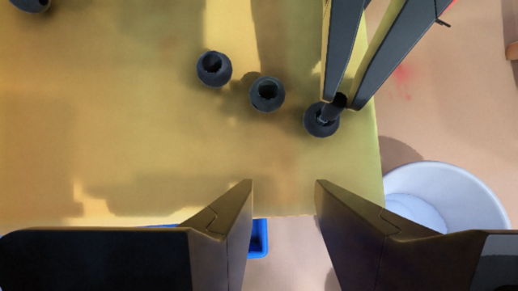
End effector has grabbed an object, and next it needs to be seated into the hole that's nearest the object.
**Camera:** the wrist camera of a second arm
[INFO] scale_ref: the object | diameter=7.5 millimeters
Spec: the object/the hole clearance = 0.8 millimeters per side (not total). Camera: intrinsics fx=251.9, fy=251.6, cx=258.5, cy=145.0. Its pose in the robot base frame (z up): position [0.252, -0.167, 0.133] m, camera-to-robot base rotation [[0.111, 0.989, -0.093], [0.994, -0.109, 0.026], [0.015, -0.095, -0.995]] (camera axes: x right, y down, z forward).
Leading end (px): [329, 113]
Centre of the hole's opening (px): [325, 116]
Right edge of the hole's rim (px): [335, 116]
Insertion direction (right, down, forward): [-0.02, 0.10, 1.00]
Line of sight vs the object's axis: 29.5°
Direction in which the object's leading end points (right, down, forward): [-0.02, 0.30, 0.95]
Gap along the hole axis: 0.52 cm
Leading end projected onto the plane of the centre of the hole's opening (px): [326, 115]
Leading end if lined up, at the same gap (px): [328, 114]
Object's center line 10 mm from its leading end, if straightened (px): [336, 107]
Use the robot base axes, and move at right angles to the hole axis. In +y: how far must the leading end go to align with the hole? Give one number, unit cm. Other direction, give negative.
-0.03
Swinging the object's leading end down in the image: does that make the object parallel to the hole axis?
No
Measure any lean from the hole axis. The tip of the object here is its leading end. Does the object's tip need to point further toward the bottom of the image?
No
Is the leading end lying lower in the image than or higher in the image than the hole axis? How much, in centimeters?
Higher, 0.03 cm
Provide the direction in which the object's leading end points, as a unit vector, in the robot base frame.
[0.21, -0.03, -0.98]
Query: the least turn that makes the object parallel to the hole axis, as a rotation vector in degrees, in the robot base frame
[2, 12, 0]
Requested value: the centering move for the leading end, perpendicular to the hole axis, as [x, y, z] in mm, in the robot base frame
[0.3, -0.3, 0.0]
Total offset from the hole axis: 0.04 cm
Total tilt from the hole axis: 11.9°
